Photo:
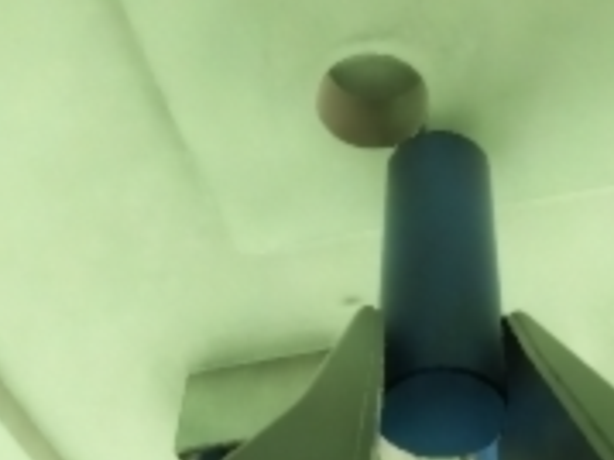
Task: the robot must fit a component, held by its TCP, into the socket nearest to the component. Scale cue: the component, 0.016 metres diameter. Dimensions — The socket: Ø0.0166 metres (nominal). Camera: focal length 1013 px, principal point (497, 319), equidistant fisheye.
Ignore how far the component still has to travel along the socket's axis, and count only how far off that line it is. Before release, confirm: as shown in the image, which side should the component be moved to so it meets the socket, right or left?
Left

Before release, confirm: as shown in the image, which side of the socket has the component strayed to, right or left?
Right

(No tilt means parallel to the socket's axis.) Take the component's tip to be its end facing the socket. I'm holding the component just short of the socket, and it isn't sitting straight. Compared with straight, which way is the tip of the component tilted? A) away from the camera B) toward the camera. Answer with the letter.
A

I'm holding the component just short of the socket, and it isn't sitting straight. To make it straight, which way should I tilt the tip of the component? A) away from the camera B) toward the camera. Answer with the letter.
B

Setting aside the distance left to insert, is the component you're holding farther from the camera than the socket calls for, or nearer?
Farther

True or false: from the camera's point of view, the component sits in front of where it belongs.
False
